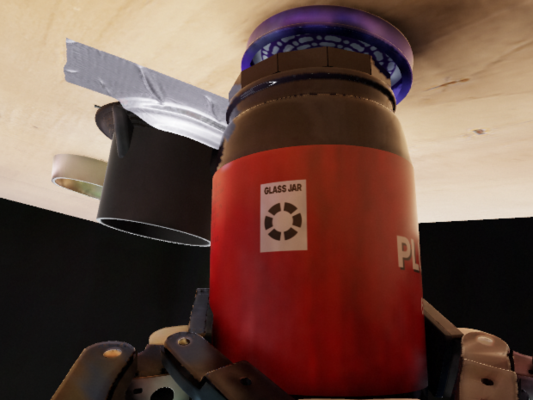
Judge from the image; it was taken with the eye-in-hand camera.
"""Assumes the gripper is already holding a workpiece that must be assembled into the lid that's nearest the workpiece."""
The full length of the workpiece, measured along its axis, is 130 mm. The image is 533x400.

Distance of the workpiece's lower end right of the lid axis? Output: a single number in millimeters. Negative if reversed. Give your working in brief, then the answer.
Leading end at (307, 93), lid at (322, 81)
Gap along the axis ≈ 9.5 mm
Pushed straight in, it lands at (311, 70)
Its miss has a component of 13.0 px left
Scale that way ≈ 2.58 px/mm
Offset = 13.0 / 2.58 = 5.0 mm
So: -5.0
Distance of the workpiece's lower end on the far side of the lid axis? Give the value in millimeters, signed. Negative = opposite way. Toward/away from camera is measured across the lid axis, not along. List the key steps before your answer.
Leading end at (307, 93), lid at (322, 81)
Gap along the axis ≈ 9.5 mm
Pushed straight in, it lands at (311, 70)
Its miss has a component of 10.1 px closer to the camera
Scale that way ≈ 1.39 px/mm
Offset = 10.1 / 1.39 = 7.3 mm
So: -7.3
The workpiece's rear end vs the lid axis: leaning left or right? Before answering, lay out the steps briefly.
Leading end at (307, 93)
50 mm back along its center line: (309, 221)
If it were straight, that would be at (284, 220)
The difference has a component of 24.8 px right
At about 2.77 px/mm, that's 24.8 / 2.77 = 9.0 mm
Its rear end leans asin(9.0 / 50) = 10° that way, so its leading end points left
So: right
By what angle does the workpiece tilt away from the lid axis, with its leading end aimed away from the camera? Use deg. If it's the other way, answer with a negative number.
1
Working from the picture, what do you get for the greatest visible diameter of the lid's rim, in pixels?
153
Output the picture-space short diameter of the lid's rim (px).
81
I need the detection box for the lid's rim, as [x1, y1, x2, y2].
[249, 33, 401, 116]
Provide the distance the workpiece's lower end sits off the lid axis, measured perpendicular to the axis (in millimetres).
8.8
